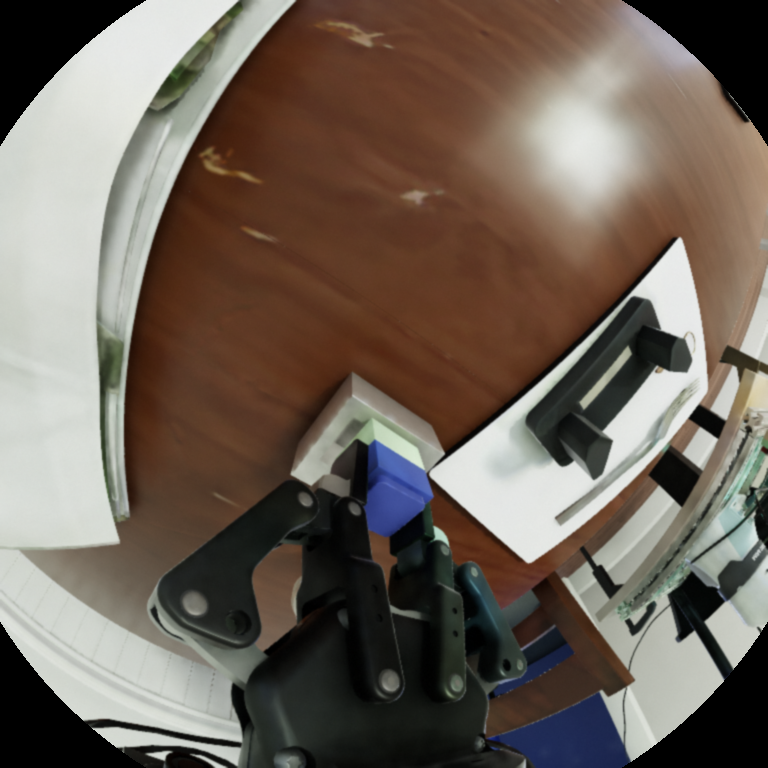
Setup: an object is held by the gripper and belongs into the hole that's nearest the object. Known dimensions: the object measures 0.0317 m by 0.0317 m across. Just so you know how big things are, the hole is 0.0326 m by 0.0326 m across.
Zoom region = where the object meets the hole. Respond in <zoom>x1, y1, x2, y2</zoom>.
<zoom>280, 380, 470, 570</zoom>
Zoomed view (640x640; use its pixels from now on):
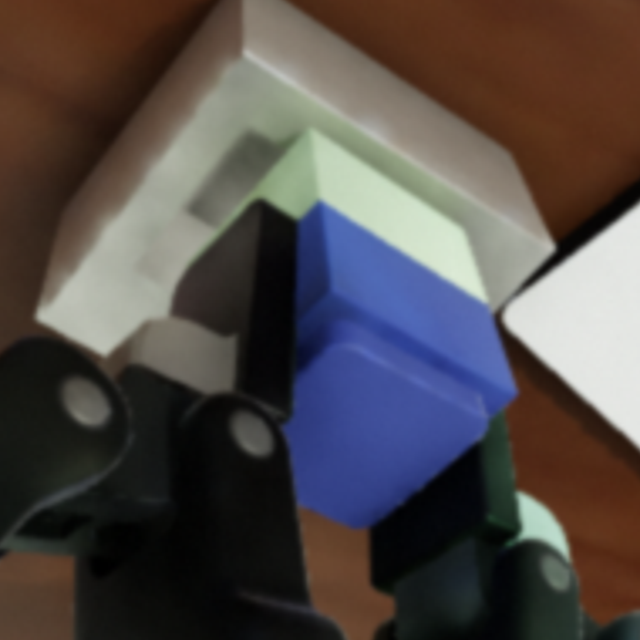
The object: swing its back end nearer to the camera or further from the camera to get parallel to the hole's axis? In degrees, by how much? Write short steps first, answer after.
If it were straight, the object would be seen about 35° from end-on
It's seen about 36° from end-on
Its back end leans 36 - 35 = 1° further from the camera, so its leading end points nearer to the camera
Answer: nearer, 1°
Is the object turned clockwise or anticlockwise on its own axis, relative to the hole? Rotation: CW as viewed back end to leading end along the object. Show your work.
Across its leading end, its midline runs from x=264, y=309 to x=390, y=179
Matched to the hole, that would run from x=267, y=310 to x=387, y=177
So it's rolled about 2° clockwise
Answer: clockwise
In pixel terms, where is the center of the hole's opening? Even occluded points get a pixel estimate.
x=271, y=249
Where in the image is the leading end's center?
x=325, y=247
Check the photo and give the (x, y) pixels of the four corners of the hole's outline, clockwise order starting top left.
x=246, y=125, x=412, y=227, x=293, y=356, x=131, y=269
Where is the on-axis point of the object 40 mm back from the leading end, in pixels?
x=349, y=425
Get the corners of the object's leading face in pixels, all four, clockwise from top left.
x=310, y=125, x=464, y=228, x=338, y=351, x=185, y=263
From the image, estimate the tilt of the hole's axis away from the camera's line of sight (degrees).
34°
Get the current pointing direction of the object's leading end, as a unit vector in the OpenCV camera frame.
[-0.10, -0.39, 0.92]
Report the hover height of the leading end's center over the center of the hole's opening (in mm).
1.7 mm
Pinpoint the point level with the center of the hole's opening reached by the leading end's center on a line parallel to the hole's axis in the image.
x=324, y=241
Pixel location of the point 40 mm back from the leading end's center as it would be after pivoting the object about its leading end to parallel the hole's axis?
x=349, y=420
